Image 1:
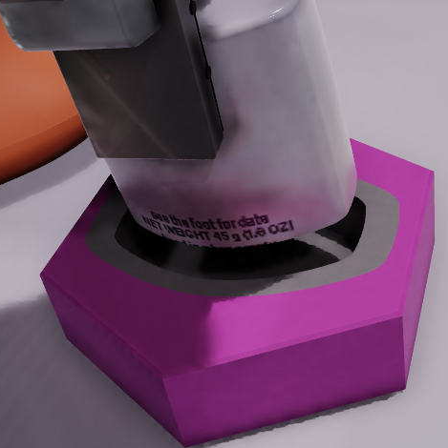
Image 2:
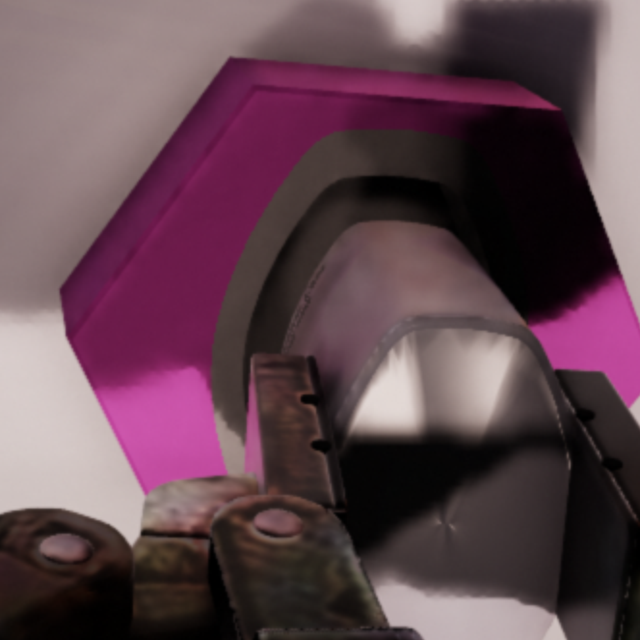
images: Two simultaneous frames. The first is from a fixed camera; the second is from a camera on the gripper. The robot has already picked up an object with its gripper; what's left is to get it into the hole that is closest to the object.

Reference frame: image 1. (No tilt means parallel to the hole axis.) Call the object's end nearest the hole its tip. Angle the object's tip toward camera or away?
toward
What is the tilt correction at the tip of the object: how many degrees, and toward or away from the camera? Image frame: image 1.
5.0° toward the camera
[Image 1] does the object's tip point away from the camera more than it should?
yes
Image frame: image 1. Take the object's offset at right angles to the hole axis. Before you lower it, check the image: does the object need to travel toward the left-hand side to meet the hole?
Yes
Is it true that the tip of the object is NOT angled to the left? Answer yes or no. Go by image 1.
yes
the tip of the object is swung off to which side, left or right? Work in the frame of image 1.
right
